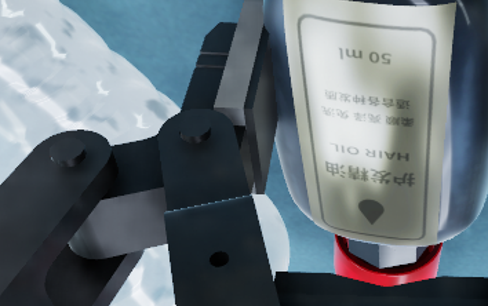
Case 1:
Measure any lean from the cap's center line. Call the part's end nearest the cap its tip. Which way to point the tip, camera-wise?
Toward the camera.
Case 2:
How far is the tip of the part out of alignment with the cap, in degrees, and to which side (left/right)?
4 degrees, right
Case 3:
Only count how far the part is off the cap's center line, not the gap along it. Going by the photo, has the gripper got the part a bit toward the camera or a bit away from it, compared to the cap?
A bit toward the camera, 2 mm.
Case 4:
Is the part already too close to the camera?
Yes
